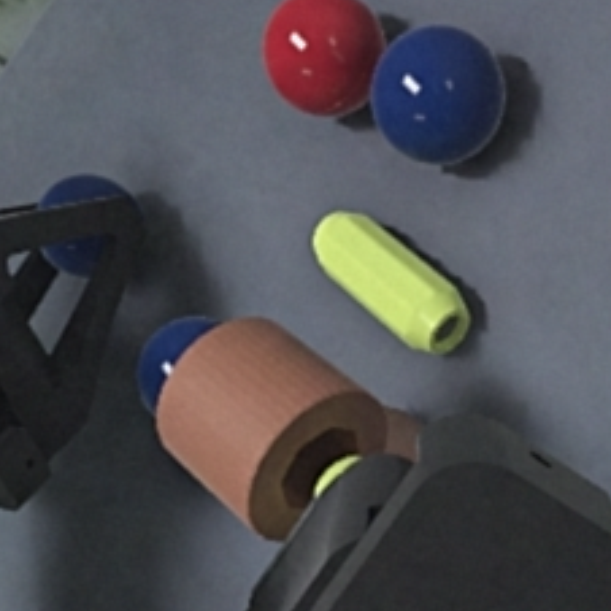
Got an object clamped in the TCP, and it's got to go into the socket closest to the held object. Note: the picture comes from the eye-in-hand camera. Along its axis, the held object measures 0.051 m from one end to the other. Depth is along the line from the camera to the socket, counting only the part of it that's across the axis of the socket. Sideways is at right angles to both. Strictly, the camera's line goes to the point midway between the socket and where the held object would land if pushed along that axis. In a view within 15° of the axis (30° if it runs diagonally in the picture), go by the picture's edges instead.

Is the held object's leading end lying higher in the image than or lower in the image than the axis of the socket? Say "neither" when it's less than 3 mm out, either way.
neither
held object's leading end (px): (342,482)
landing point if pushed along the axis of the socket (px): (326,468)
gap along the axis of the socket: 5.1 mm
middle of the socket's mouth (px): (321,469)
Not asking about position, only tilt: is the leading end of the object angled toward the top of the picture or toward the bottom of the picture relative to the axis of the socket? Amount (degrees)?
up, 6°
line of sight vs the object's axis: 55°
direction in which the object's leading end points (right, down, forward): [-0.59, -0.59, 0.54]
